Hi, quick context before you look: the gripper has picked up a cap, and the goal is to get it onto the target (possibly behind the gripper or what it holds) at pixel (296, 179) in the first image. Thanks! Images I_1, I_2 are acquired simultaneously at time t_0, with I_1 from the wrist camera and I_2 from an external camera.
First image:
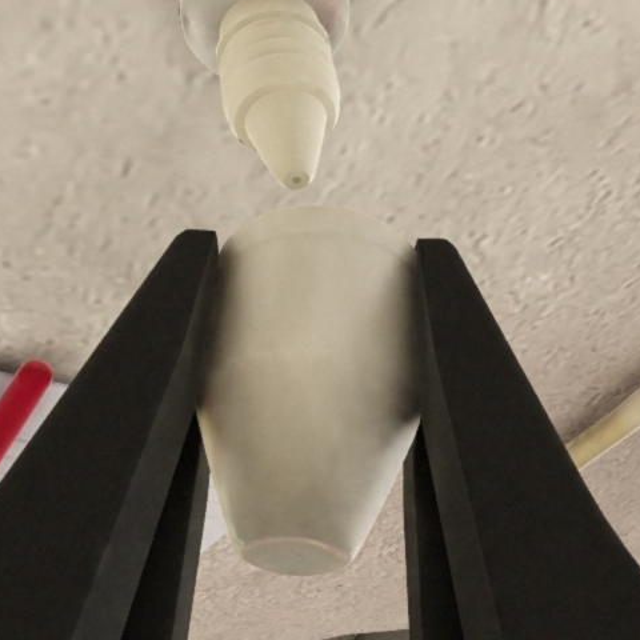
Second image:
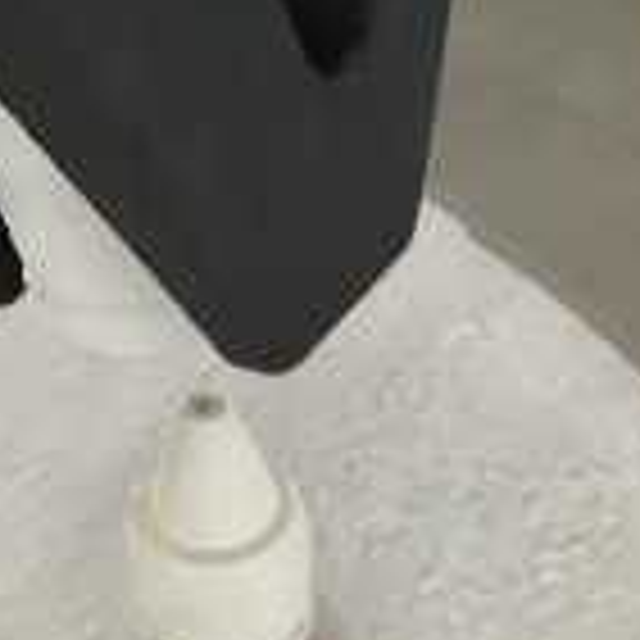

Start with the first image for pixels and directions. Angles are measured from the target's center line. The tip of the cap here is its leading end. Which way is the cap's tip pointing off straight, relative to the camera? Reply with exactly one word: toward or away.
away
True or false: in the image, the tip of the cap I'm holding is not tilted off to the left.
True
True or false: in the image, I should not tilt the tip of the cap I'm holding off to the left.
False
